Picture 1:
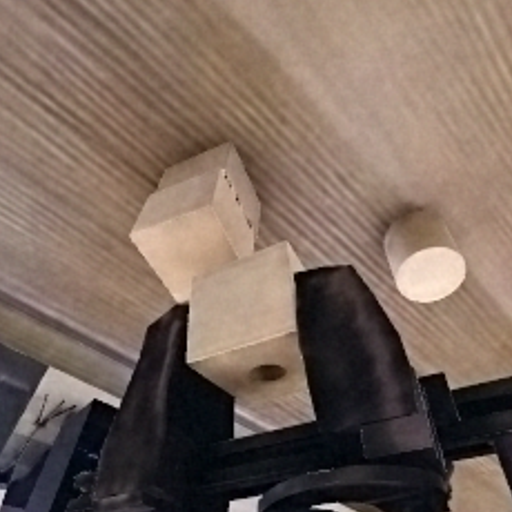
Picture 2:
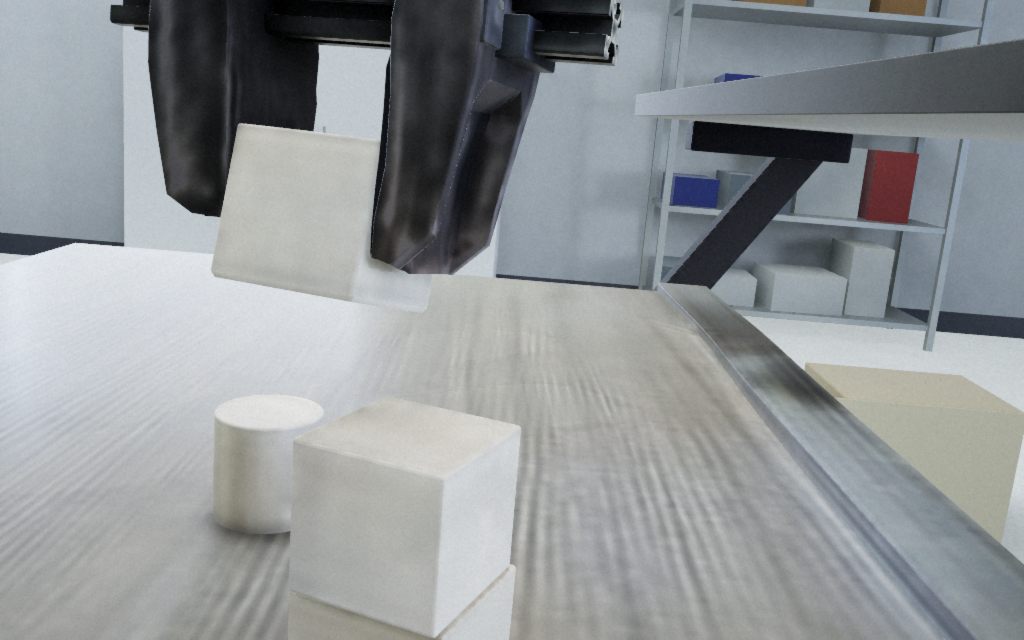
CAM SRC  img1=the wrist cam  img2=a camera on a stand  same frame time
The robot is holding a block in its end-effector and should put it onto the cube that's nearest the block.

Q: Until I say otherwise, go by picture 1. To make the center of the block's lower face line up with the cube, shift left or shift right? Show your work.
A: Leading end at [261, 289], cube at [192, 259]
Gap along the axis ≈ 19.9 mm
Pushed straight on, it lands at [263, 250]
Its miss has a component of 68.7 px right
Scale that way ≈ 3.1 px/mm
Offset = 68.7 / 3.1 = 22.2 mm
Final answer: left

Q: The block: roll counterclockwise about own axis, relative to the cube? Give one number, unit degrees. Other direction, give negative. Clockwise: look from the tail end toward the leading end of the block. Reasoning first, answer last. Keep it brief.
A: Across its leading end, its midline runs from [217, 304] to [308, 272]
Matched to the cube, that would run from [216, 302] to [309, 274]
So it's rolled about 3° counterclockwise
Final answer: 3

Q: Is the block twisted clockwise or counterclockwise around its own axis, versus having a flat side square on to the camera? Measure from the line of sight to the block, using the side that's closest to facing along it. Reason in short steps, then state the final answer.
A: Across its leading end, its midline runs from [217, 304] to [308, 272]
Square to the camera, that would run from [210, 292] to [311, 286]
So it's rolled about 24° counterclockwise
Final answer: counterclockwise

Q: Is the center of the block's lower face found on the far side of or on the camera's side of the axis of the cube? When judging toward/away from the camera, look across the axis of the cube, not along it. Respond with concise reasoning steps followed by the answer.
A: Picture 1: leading end at [261, 289], cube at [192, 259]
Picture 2: leading end at [323, 295], cube at [412, 430]
Let g be the gap along the axis, d the offset away from picture 1's camera, and s the offset to the right in picture 1
s ≈ 22.2 mm
In picture 1 it looks 2.5 mm out along the axis: 0.6 g + 0.8 d - 0.11 s = 2.5
In picture 2 it looks 23.9 mm out along the axis: 0.94 g + 0.15 d + 0.29 s = 23.9
Solving: g = 20.0 mm, d = -8.8 mm
Final answer: camera's side

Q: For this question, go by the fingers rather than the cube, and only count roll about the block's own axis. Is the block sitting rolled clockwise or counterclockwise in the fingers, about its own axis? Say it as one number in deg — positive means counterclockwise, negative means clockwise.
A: 1

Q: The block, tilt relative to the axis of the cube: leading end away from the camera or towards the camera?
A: towards

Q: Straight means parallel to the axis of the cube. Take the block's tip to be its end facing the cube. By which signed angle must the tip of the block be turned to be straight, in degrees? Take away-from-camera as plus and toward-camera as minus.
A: +11°

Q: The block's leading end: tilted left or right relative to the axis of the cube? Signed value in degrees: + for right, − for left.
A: -7
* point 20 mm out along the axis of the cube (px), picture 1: [181, 298]
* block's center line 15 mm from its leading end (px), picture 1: [264, 332]
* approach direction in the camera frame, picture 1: [0.00, -0.69, 0.72]
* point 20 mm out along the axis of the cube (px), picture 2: [419, 319]
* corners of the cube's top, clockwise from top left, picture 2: [289, 437], [386, 394], [524, 424], [445, 476]
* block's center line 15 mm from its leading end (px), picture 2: [338, 216]
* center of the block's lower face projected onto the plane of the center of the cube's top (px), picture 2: [319, 398]
